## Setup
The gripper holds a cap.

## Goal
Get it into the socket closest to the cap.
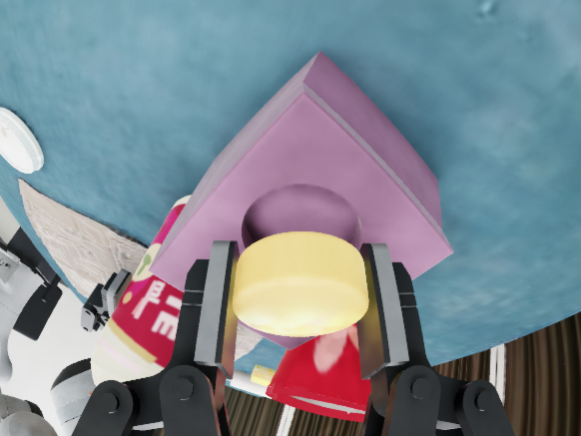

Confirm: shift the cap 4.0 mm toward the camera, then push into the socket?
Not yet. That move goes the wrong way. Tilt the cap's rear end 14 degrees toward the camera, pivoting on its leading end. Shift the cap 4.0 mm away from the camera. Then slide it straight in.

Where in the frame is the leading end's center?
(301, 266)

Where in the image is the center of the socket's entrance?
(301, 237)

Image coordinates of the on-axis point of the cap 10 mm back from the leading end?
(302, 295)

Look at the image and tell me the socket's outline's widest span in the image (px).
121

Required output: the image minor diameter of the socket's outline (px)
95

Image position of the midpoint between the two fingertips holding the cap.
(299, 273)

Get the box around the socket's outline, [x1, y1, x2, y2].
[241, 183, 362, 279]

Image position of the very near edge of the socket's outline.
(300, 182)

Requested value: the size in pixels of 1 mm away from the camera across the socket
2.2

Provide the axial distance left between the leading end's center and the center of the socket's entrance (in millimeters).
19.5

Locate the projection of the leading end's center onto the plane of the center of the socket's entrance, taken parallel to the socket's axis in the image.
(301, 228)
